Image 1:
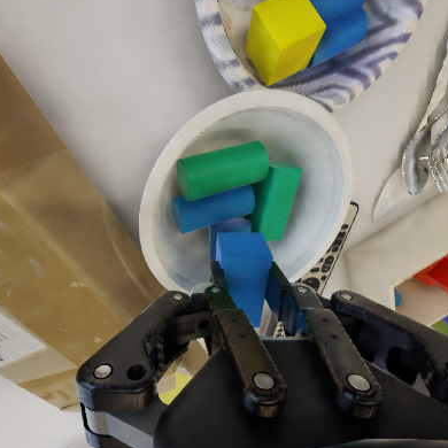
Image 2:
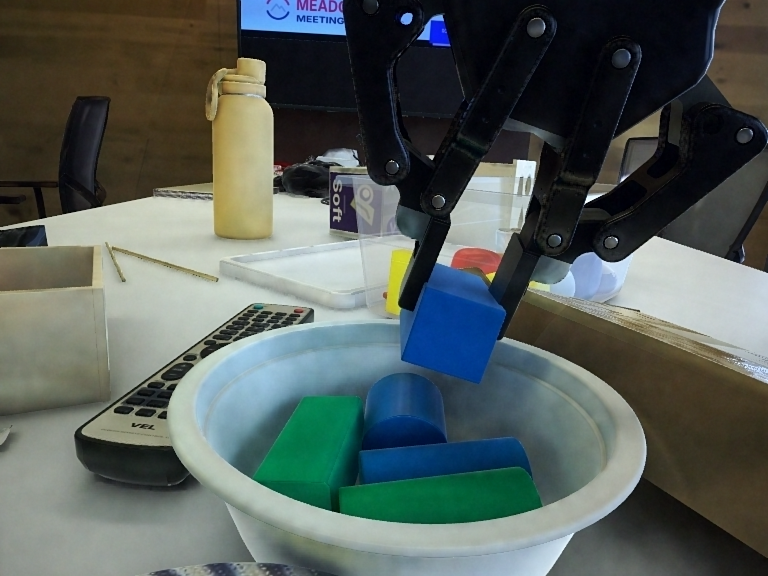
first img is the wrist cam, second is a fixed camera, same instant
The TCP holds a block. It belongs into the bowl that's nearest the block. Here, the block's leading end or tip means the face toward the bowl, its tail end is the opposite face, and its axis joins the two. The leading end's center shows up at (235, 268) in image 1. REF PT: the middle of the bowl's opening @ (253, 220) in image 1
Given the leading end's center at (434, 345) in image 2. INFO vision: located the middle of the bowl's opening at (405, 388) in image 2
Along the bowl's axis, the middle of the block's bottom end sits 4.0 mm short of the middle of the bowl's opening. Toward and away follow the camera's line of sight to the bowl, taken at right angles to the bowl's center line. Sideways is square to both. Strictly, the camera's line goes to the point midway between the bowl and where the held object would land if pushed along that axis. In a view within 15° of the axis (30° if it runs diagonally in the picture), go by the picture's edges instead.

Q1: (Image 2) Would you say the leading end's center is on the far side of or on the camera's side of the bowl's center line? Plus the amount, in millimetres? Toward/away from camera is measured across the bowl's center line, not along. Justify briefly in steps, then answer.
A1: Image 2: leading end at (434, 345), bowl at (405, 388)
Image 1: leading end at (235, 268), bowl at (253, 220)
Let g be the gap along the axis, d the offset away from image 2's camera, and s the offset to the right in image 2
s ≈ 9.4 mm
In image 2 it looks 18.6 mm out along the axis: 0.91 g + 0.42 d - 0.01 s = 18.6
In image 1 it looks 33.7 mm across the axis (down is positive): 0.78 d + 0.63 s = 33.7
Solving: g = 4.1 mm, d = 35.6 mm
Answer: Far side, 35.6 mm
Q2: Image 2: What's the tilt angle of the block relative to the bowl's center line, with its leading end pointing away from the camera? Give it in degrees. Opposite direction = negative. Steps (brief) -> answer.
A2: If it were straight, the block would be seen about 70° from end-on
It's seen about 73° from end-on
Its tail end leans 73 - 70 = 3° away from the camera, so its leading end points towards the camera
Answer: -3
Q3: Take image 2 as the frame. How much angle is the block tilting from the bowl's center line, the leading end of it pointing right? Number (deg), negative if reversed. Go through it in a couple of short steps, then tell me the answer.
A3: Leading end at (434, 345)
20 mm back along its center line: (449, 301)
If it were straight, that would be at (437, 299)
The difference has a component of 12.1 px right
At about 2.48 px/mm, that's 12.1 / 2.48 = 4.9 mm
Its tail end leans asin(4.9 / 20) = 14° that way, so its leading end points left
Answer: -14
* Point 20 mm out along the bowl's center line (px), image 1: (268, 234)
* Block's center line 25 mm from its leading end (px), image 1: (241, 291)
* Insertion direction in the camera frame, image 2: [-0.06, 0.97, 0.25]
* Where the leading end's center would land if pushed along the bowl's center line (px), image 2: (433, 354)
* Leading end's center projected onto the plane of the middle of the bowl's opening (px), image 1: (233, 265)
